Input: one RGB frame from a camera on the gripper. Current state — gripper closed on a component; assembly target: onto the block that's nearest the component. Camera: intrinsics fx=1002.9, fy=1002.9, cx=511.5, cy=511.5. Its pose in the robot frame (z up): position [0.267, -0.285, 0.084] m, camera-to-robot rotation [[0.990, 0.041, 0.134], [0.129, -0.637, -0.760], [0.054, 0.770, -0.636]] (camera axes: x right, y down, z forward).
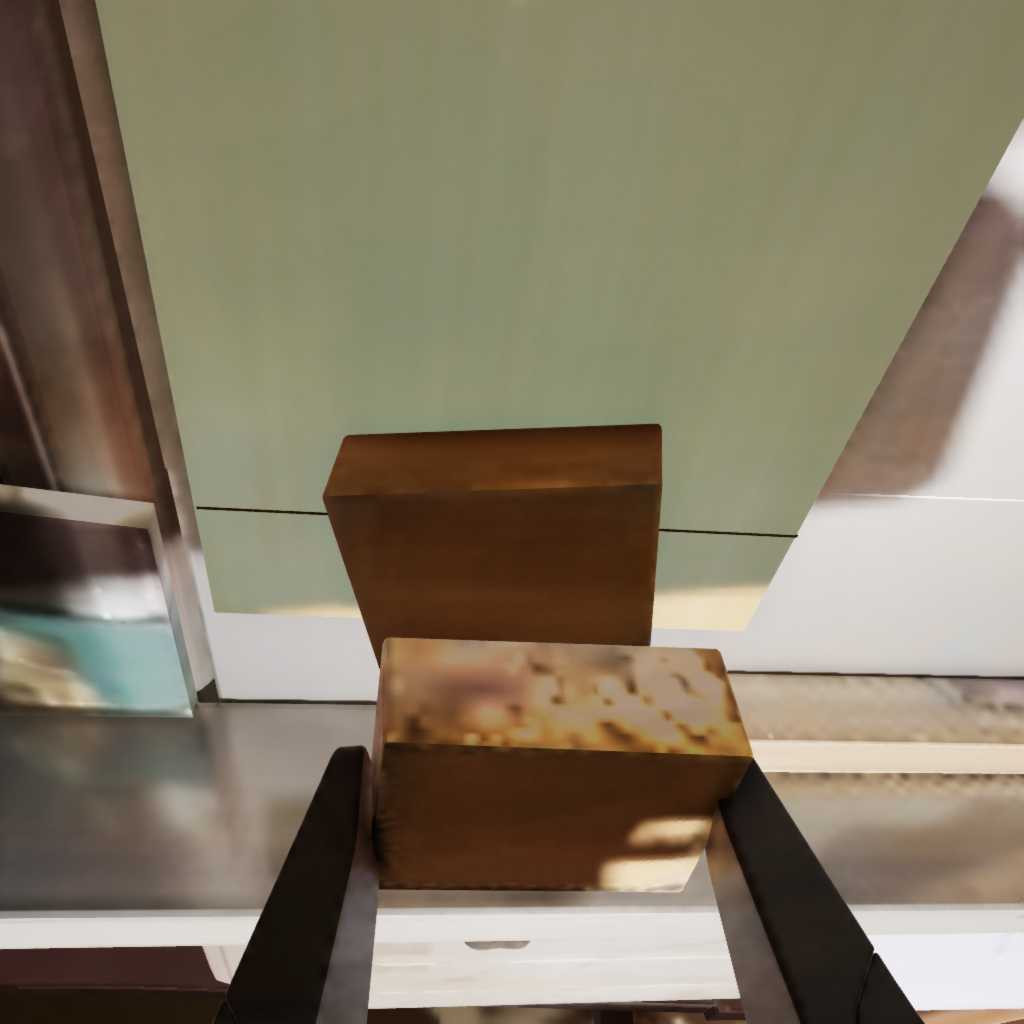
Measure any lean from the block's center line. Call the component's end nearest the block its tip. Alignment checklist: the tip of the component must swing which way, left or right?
left

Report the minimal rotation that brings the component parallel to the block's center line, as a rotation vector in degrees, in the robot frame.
[0, 2, 0]

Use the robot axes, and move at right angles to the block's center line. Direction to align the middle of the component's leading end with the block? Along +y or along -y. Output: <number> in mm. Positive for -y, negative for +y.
-5.1

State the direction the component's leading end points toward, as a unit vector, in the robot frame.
[0.03, 0.00, -1.00]

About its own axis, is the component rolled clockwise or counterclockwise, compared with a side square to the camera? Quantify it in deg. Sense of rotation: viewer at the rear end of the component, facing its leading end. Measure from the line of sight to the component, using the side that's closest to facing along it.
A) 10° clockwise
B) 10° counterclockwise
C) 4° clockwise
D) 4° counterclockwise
A

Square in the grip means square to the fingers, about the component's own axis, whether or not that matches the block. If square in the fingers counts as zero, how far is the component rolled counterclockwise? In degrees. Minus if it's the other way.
-11

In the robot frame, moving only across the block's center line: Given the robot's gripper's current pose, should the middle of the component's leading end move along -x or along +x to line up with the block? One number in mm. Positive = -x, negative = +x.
3.9

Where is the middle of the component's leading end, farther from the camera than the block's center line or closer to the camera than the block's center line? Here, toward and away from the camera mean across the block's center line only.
Farther

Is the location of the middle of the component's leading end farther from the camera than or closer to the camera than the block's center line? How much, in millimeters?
Farther, 5.7 mm

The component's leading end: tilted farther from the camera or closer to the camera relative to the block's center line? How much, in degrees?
0°

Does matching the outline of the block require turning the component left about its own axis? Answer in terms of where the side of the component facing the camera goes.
Yes

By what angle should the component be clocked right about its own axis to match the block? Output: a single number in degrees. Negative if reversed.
-12

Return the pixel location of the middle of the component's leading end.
(534, 723)

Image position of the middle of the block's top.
(505, 584)

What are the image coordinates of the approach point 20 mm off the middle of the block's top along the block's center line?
(512, 702)

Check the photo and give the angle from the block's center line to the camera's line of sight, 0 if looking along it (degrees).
55°

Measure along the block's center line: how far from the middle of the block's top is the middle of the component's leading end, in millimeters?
20.4 mm

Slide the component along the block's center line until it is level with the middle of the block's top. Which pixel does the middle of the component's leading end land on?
(525, 604)

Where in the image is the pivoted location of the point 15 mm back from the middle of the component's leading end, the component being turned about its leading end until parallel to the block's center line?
(542, 825)
